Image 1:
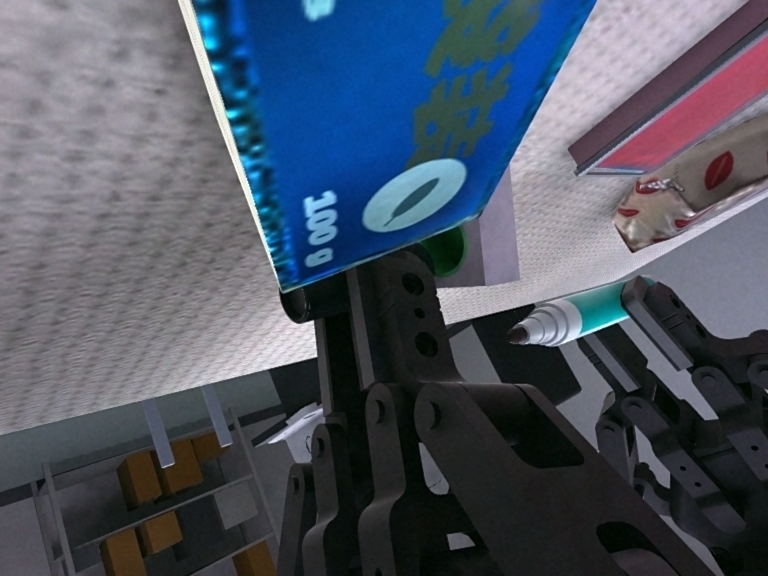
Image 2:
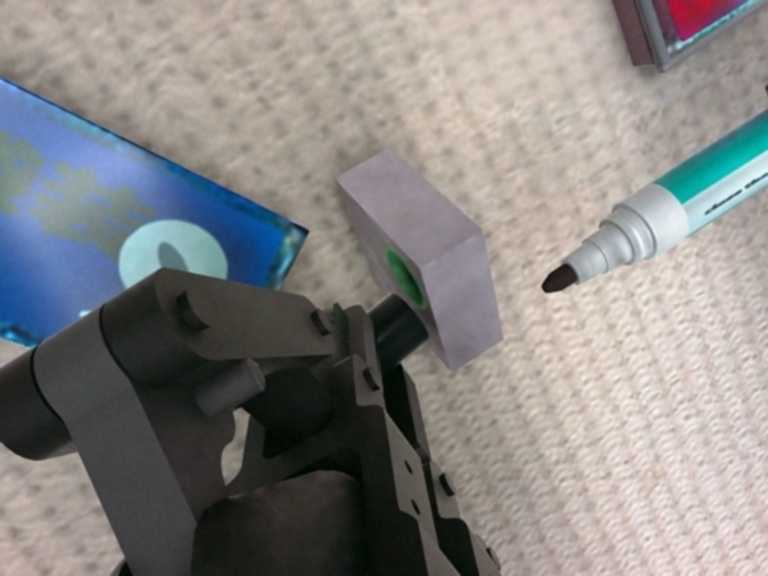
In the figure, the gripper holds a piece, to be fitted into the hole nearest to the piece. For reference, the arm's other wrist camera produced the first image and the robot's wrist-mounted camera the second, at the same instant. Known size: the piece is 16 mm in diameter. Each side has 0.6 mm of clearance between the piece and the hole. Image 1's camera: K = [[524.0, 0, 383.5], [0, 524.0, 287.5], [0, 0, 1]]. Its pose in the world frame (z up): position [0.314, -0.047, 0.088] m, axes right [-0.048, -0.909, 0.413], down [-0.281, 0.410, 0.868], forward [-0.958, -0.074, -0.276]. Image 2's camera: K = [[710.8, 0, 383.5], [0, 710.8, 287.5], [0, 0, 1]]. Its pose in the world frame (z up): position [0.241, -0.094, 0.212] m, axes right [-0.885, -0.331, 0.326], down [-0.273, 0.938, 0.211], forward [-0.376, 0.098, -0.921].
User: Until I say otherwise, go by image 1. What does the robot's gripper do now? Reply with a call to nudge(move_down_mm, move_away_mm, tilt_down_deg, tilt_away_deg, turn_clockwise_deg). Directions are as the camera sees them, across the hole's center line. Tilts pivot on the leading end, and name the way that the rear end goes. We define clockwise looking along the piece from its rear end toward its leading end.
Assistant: nudge(-5.9, -7.2, -5, -5, 0)
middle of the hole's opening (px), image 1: [440, 244]
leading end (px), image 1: [416, 267]
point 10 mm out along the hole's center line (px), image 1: [418, 246]
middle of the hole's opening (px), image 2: [405, 278]
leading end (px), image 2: [410, 315]
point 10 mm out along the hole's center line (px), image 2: [373, 297]
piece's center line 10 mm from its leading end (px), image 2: [381, 339]
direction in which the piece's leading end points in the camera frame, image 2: [0.77, -0.61, 0.18]
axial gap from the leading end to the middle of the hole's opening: 3.7 mm
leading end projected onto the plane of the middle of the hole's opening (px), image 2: [422, 308]
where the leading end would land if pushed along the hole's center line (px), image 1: [424, 266]
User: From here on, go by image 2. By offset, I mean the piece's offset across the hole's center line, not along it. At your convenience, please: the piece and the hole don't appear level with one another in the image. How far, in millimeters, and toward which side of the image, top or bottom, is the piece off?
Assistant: Toward the bottom, 9.2 mm
